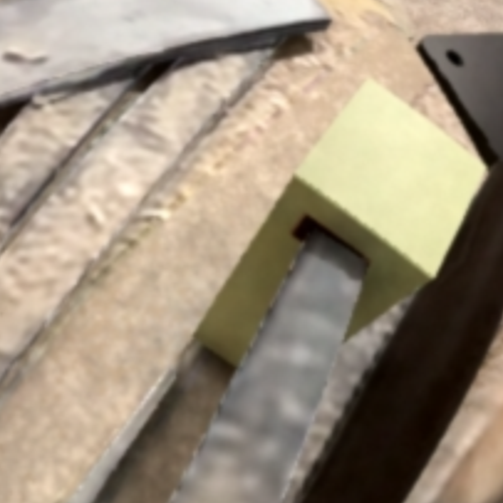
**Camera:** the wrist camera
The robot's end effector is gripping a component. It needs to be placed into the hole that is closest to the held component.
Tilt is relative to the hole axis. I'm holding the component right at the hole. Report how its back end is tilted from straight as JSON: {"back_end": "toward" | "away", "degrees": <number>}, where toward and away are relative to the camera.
{"back_end": "toward", "degrees": 3}
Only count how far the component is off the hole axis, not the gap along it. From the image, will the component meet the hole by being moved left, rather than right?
Yes
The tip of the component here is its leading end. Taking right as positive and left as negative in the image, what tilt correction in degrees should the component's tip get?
7°
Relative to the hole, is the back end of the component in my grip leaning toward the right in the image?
Yes
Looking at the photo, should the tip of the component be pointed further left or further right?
It should be pointed further right.
